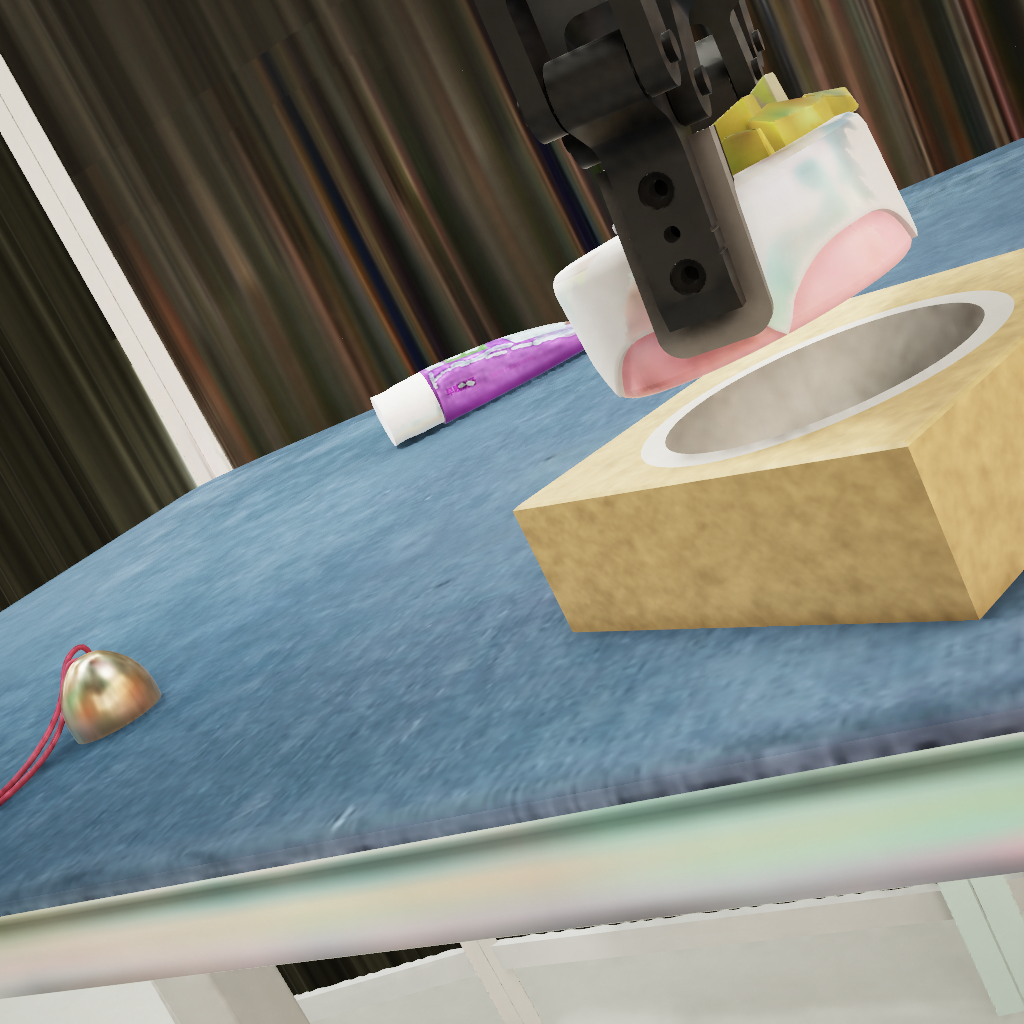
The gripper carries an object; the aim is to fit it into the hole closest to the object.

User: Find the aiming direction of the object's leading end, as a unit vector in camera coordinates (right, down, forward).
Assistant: [0.49, 0.86, 0.17]

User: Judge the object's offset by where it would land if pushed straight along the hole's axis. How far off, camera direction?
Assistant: 5.4 mm too close to the camera.

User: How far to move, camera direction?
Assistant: 5.4 mm away from the camera.

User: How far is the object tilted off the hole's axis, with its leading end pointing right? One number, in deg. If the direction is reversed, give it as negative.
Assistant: 3.8

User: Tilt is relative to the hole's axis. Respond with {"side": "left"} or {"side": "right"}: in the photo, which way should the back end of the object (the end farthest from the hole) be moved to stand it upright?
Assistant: {"side": "right"}

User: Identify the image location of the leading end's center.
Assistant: (762, 322)

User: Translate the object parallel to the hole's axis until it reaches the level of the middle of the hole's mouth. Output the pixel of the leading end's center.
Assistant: (792, 393)

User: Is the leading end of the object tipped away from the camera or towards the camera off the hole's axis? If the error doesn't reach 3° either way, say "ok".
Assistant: ok

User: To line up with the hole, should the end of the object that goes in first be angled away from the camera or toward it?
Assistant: away

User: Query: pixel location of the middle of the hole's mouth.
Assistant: (817, 376)

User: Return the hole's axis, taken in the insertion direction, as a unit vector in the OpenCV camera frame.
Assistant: [0.43, 0.87, 0.22]
